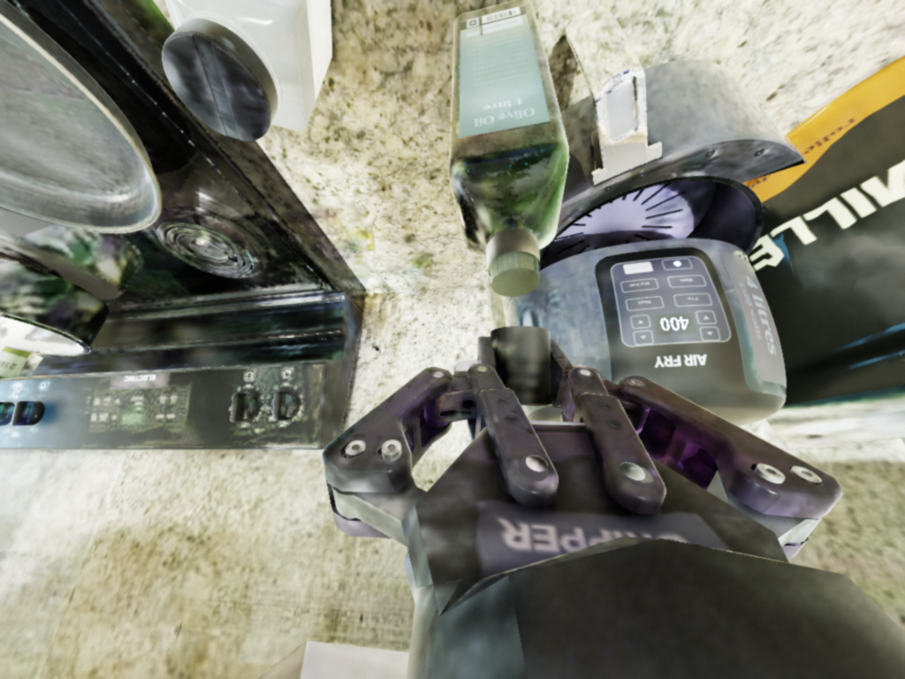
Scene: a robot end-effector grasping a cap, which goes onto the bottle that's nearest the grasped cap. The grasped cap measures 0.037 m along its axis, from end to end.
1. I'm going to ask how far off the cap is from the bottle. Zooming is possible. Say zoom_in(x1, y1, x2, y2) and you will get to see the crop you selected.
zoom_in(350, 250, 580, 480)
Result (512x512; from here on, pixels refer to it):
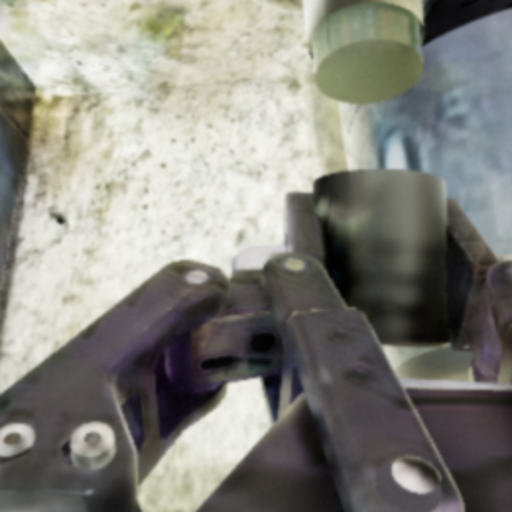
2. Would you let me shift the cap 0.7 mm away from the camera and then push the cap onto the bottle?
No. That move goes the wrong way. Swing the cap's tail end 5 deg right and 14 deg towards the camera, pivoting on its leading end. Move the cap 0.7 mm towards the camera. Then guide it straight on.
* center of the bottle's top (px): (368, 74)
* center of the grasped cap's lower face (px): (377, 184)
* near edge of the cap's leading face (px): (374, 168)
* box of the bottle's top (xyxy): [314, 39, 423, 104]
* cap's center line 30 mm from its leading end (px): (377, 311)
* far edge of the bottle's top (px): (371, 103)
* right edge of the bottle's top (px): (423, 66)
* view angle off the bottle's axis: 54 deg
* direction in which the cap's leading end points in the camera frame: [0.05, -0.98, 0.20]
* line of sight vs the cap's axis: 77 deg
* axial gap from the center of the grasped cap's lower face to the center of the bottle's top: 31.8 mm
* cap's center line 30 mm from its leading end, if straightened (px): (389, 306)
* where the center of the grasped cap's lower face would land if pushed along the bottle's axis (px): (367, 75)
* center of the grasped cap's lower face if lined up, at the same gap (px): (378, 183)
